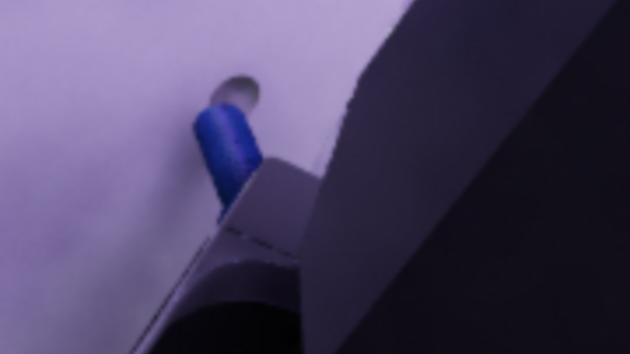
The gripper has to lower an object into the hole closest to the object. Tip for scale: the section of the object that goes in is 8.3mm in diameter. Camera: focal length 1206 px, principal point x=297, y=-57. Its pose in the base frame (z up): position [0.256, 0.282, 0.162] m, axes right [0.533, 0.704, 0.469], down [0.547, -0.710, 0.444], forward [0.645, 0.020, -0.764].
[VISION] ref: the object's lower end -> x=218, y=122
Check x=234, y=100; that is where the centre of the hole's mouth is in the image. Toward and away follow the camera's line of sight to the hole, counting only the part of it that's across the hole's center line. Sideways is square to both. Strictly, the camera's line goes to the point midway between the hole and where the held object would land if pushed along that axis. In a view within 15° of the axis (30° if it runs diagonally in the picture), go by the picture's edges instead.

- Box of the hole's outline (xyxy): [209, 76, 260, 124]
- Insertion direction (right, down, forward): [-0.47, -0.44, 0.76]
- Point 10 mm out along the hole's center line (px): x=262, y=135
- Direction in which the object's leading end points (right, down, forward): [-0.34, -0.54, 0.77]
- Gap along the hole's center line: 7.0 mm
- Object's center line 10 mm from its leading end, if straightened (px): x=247, y=160
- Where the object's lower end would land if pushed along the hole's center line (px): x=200, y=97
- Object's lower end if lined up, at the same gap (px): x=254, y=124

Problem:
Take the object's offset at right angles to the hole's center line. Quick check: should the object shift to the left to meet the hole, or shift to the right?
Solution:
It should shift to the right.

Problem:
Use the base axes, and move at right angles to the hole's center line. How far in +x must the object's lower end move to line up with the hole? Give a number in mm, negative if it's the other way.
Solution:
+5.8

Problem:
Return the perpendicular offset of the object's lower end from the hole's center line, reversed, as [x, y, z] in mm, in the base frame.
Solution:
[5.8, 3.1, 0.0]

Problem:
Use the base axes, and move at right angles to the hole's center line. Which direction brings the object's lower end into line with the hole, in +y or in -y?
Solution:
+y

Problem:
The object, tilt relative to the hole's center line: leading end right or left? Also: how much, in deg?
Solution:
Right, 9 degrees

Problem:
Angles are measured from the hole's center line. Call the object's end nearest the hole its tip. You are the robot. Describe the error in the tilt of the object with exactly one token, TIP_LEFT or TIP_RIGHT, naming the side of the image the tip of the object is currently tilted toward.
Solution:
TIP_RIGHT

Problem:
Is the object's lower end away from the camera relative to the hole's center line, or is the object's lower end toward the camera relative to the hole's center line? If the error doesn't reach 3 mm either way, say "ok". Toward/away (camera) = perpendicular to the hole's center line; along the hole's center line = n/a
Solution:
Toward

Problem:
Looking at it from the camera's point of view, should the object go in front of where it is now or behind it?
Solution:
behind

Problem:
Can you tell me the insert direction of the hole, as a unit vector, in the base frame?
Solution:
[0.00, 0.00, -1.00]
